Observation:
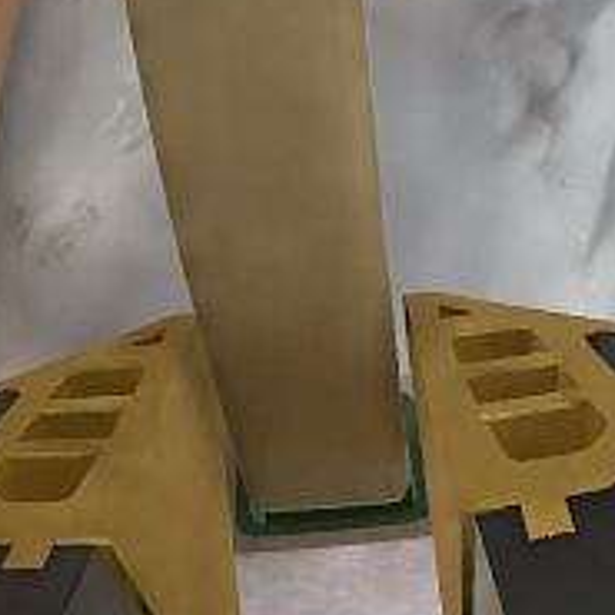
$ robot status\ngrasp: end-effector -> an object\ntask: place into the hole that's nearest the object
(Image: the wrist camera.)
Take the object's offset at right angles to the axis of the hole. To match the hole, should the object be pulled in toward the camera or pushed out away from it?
Pushed out
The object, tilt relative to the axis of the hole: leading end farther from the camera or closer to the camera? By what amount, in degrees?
Closer, 2°
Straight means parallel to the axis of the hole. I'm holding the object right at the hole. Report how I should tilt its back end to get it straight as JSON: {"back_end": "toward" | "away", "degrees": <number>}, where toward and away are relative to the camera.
{"back_end": "toward", "degrees": 2}
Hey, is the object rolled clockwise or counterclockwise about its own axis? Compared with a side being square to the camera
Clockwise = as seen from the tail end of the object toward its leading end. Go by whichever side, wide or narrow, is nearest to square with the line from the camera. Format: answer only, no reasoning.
Clockwise
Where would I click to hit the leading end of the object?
(330, 459)
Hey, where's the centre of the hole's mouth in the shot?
(329, 460)
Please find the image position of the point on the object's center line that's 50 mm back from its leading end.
(285, 212)
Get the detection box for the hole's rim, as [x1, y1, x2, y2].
[249, 400, 418, 526]
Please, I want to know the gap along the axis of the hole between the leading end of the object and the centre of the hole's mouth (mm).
5.1 mm
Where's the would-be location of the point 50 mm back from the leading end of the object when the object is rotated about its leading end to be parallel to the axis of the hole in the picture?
(286, 217)
